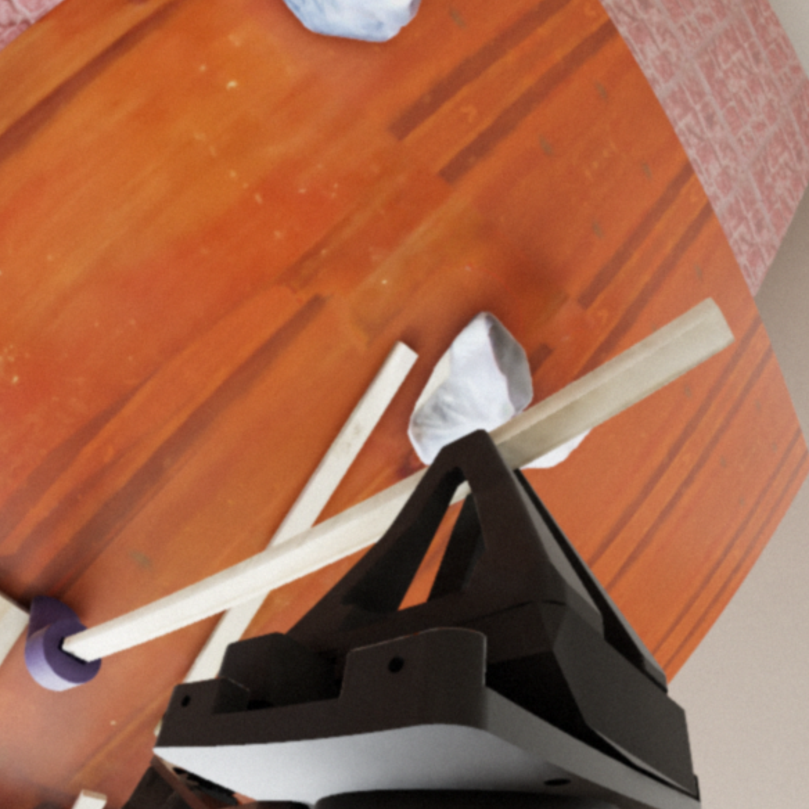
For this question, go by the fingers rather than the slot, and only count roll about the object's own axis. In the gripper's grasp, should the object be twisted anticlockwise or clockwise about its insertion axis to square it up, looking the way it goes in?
Clockwise
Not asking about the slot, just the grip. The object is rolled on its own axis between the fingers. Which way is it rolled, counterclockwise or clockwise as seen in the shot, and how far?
Counterclockwise, 7°
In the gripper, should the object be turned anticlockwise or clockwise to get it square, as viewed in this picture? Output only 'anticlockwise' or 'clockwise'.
clockwise
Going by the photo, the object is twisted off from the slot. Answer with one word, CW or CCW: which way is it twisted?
CCW
